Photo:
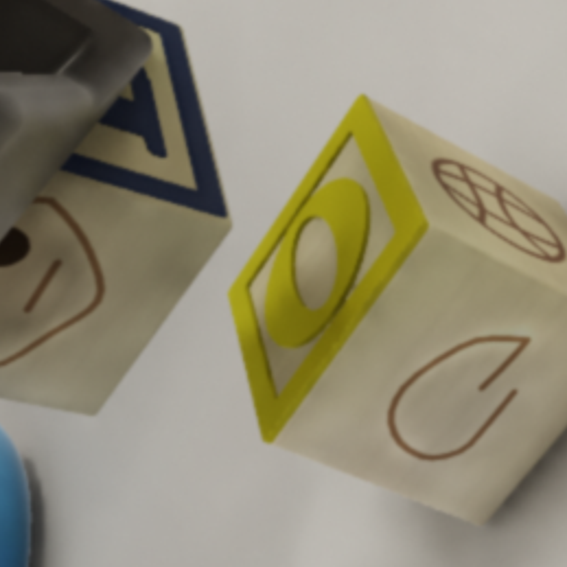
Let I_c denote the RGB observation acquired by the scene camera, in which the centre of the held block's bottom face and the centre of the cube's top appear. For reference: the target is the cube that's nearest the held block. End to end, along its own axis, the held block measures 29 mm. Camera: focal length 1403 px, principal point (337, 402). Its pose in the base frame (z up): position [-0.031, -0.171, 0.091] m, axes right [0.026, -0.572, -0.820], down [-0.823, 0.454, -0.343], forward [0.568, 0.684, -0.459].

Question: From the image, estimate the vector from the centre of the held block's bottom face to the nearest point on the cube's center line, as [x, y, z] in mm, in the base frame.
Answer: [2.5, -2.9, 0.0]
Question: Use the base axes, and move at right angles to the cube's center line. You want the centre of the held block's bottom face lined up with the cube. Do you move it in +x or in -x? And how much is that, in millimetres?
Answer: +x, 2 mm
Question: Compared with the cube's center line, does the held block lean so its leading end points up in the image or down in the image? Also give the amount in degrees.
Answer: Up, 7.9 degrees
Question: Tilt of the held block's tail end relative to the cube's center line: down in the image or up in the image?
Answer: Down
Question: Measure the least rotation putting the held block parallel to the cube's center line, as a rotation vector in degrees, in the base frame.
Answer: [0, 11, 0]
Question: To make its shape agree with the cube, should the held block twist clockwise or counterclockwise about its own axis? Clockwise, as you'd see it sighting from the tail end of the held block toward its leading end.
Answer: Counterclockwise
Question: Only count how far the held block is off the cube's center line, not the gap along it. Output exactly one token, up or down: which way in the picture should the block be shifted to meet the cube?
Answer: up
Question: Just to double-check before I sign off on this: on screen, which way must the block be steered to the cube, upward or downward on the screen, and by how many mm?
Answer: Upward, 4 mm
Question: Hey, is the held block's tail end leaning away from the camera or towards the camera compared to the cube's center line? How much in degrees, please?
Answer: Towards, 7.2 degrees
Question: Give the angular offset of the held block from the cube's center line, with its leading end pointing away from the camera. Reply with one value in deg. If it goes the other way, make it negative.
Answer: 7.2
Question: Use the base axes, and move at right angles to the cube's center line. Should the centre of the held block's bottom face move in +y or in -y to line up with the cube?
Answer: -y
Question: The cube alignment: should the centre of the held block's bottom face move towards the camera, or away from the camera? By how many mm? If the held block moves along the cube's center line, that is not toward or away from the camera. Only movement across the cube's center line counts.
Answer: 0 mm
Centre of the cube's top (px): (313, 261)
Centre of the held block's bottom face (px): (140, 222)
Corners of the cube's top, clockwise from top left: (361, 89), (424, 221), (261, 445), (225, 292)
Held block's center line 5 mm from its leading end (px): (95, 209)
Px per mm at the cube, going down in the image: 9.4
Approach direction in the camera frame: [0.82, 0.34, 0.46]
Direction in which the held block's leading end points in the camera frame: [0.81, 0.18, 0.55]
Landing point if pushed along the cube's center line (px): (297, 293)
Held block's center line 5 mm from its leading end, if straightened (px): (95, 201)
